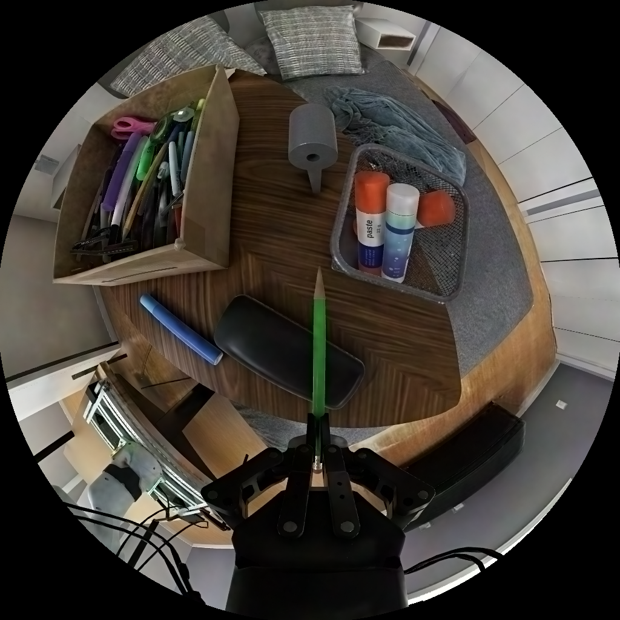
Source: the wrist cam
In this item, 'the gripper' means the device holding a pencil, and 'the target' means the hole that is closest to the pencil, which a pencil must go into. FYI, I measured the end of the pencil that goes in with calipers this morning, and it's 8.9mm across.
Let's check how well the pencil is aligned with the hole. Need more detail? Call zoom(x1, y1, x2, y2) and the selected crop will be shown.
zoom(220, 120, 430, 330)
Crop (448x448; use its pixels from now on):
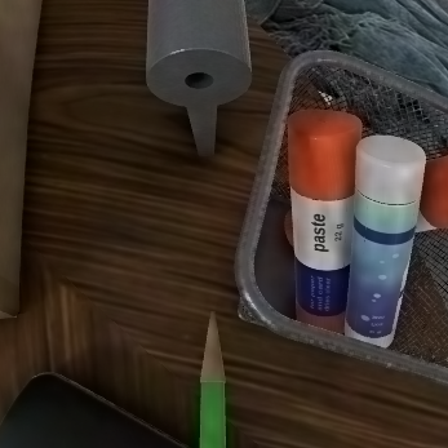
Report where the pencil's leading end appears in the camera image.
(212, 311)
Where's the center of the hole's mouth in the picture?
(199, 80)
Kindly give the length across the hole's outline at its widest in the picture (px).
29 px
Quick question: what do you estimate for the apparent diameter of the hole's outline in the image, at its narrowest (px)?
16 px
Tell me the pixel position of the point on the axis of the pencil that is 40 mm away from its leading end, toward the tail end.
(212, 425)
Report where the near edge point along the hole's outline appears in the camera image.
(198, 72)
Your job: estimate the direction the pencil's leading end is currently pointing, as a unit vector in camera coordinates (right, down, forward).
[0.00, -1.00, 0.00]
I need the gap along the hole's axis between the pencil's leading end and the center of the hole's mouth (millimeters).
95.7 mm
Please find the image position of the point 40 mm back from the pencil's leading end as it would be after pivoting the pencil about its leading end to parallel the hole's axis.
(214, 424)
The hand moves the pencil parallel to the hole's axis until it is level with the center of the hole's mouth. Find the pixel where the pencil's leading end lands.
(205, 86)
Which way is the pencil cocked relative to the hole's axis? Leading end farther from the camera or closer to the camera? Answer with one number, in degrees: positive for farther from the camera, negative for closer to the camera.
4
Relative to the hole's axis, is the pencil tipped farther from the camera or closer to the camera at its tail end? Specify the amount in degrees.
closer, 4°
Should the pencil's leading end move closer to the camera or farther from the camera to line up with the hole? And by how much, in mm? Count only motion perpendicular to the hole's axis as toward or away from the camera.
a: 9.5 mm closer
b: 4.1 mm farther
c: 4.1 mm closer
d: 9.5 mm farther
c
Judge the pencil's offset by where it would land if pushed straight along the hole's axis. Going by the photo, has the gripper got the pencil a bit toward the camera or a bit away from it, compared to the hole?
A bit away from the camera, 4.1 mm.
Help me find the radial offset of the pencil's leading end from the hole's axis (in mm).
4.8 mm
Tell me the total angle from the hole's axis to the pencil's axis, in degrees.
4°
